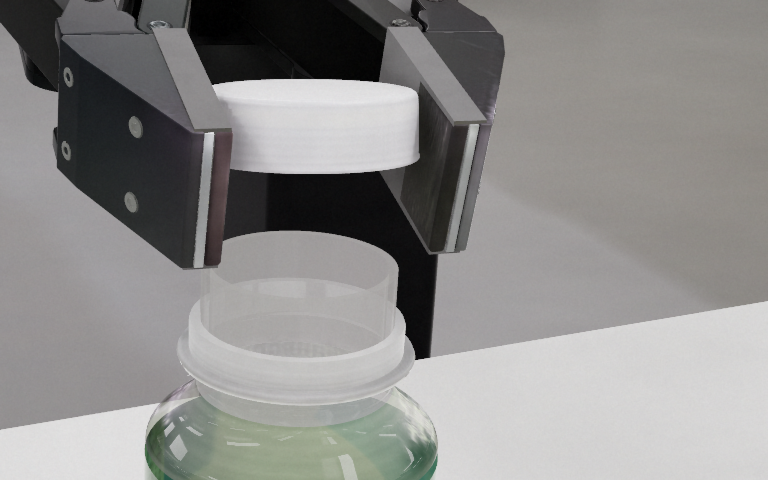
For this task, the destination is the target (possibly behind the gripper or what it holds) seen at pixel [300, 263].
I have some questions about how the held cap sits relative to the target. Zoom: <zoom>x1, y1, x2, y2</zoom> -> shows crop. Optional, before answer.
<zoom>150, 50, 490, 390</zoom>
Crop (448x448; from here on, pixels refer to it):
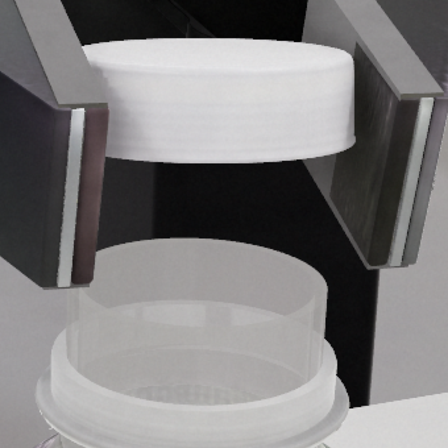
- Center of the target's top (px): (198, 281)
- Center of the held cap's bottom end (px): (209, 140)
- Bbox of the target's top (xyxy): [67, 237, 327, 331]
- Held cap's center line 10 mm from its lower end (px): (209, 65)
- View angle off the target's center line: 69°
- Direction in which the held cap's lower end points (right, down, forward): [-0.01, 0.98, 0.20]
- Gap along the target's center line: 18 mm
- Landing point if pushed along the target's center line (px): (203, 263)
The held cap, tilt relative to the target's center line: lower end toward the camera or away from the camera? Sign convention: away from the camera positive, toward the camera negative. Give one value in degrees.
-8
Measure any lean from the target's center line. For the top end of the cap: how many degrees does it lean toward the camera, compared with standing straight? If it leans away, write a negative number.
-8°
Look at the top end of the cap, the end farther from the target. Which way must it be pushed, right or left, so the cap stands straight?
Right
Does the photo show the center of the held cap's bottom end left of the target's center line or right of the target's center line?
Right
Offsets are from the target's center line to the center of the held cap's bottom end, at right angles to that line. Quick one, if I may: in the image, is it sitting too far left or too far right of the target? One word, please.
right
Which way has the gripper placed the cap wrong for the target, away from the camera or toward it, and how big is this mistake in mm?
Away from the camera, 7 mm.
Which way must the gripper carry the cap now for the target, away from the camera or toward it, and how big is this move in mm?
Toward the camera, 7 mm.
